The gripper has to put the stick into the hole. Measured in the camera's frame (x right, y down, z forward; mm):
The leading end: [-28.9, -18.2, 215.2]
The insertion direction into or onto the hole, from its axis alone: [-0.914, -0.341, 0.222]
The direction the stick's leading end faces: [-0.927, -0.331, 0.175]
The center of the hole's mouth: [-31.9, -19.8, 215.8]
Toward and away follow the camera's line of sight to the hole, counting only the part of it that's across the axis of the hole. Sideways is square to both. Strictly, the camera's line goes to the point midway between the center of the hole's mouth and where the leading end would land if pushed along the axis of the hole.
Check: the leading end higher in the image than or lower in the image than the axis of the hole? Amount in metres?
0.000 m
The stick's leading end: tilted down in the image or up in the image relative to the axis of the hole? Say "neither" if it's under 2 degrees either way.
neither
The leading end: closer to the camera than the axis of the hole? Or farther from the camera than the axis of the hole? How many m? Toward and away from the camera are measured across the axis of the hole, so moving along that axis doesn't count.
0.000 m
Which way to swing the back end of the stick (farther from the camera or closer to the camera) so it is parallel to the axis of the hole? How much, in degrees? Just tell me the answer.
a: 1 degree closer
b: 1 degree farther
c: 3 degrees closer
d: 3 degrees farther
c
